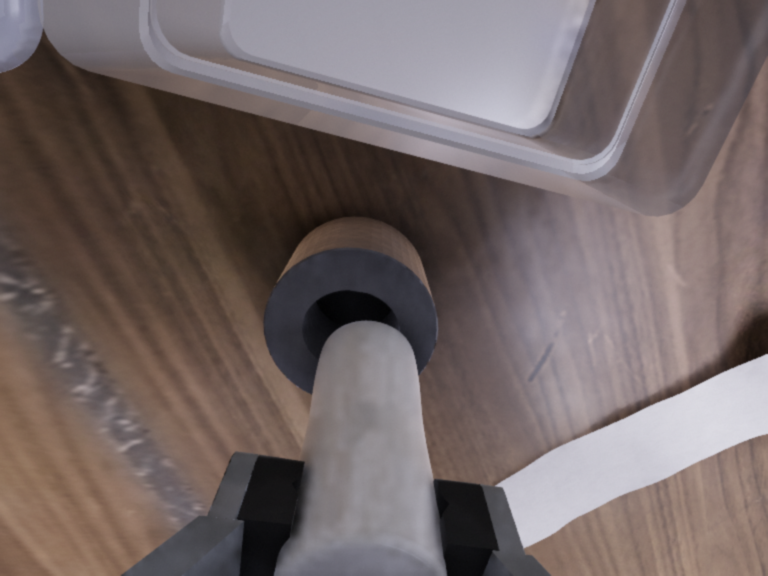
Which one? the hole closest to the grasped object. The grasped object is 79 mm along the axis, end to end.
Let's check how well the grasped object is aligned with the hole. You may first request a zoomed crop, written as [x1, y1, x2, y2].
[100, 166, 510, 576]
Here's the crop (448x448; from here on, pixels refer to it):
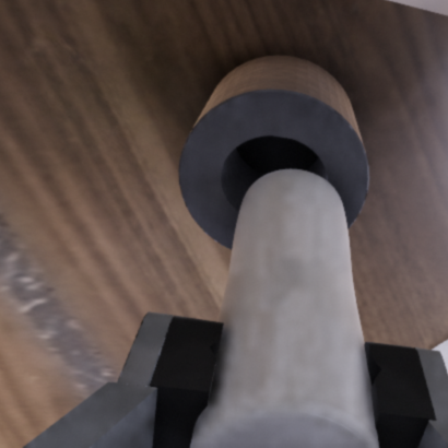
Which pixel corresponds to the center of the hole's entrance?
(274, 181)
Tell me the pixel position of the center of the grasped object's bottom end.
(292, 209)
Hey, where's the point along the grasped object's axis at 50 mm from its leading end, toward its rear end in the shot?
(288, 332)
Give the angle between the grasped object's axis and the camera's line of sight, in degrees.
32°
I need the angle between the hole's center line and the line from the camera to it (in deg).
27°
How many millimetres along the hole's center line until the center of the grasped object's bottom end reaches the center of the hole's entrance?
2 mm
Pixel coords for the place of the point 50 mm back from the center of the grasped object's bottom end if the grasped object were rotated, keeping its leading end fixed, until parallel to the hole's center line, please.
(289, 328)
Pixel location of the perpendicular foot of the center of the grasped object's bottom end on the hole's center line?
(274, 184)
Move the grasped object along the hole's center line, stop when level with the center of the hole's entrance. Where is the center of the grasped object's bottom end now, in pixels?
(292, 206)
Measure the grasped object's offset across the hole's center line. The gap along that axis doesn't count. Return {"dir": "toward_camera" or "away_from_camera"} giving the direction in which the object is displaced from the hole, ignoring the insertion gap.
{"dir": "away_from_camera"}
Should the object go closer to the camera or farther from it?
Closer
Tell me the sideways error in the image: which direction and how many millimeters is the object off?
Right, 6 mm
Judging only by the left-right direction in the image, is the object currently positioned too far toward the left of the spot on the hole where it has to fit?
No
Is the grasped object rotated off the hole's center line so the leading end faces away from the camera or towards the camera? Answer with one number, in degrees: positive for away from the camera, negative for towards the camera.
-1
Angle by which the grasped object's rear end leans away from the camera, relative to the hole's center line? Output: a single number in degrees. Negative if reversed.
1
